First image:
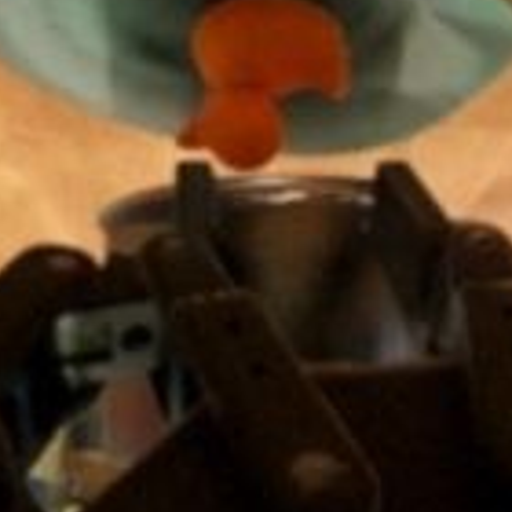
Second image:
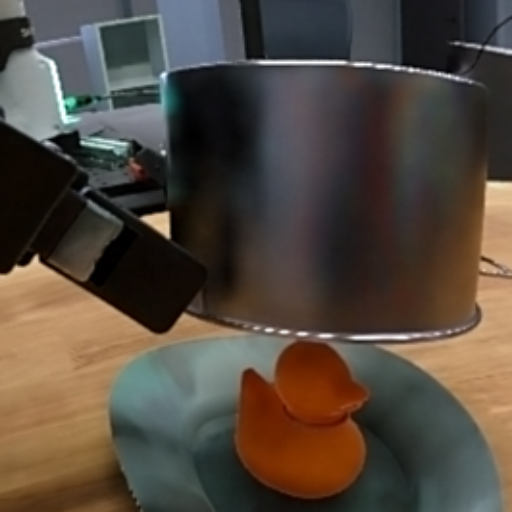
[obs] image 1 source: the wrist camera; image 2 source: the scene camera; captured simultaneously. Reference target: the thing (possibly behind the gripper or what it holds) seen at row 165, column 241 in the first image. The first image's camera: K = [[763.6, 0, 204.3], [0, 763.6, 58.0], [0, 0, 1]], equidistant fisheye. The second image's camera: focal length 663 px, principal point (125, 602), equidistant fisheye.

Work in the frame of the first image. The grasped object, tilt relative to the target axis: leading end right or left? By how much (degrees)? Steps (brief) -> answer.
Leading end at (262, 220)
20 mm back along its center line: (265, 288)
If it were straight, that would be at (256, 287)
The difference has a component of 8.4 px right
At about 3.54 px/mm, that's 8.4 / 3.54 = 2.4 mm
Its back end leans asin(2.4 / 20) = 7° that way, so its leading end points left
Answer: 7 degrees left
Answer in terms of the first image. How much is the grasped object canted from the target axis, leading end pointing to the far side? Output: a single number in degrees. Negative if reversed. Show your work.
If it were straight, the grasped object would be seen about 71° from end-on
It's seen about 77° from end-on
Its back end leans 77 - 71 = 6° to the far side, so its leading end points to the near side
Answer: -6
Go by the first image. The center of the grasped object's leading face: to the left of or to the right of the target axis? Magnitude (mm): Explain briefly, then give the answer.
Leading end at (262, 220), target at (241, 165)
Gap along the axis ≈ 13.2 mm
Pushed straight on, it lands at (266, 179)
Its miss has a component of 26.1 px right
Scale that way ≈ 3.42 px/mm
Offset = 26.1 / 3.42 = 7.6 mm
Answer: 7.6 mm right
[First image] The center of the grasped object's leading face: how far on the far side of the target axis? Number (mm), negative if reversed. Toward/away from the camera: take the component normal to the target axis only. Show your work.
The first image: leading end at (262, 220), target at (241, 165)
The second image: leading end at (324, 293), target at (310, 346)
Let g be the gap along the axis, d the offset away from the first image's camera, and s the offset to the right in the first image
s ≈ 7.6 mm
In the first image it looks 15.6 mm out along the axis: 0.92 g + 0.39 d - 0.01 s = 15.6
In the second image it looks 4.1 mm across the axis (right is positive): 0.88 d - 0.48 s = 4.1
Solving: g = 13.3 mm, d = 8.8 mm
Answer: 8.8
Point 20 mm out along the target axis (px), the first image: (234, 231)
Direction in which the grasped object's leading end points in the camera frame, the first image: [-0.01, -0.90, 0.43]
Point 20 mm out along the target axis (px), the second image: (310, 286)
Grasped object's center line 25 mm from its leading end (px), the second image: (325, 214)
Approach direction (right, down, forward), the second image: [0.15, 0.64, 0.75]
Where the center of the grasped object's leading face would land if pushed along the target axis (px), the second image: (323, 331)
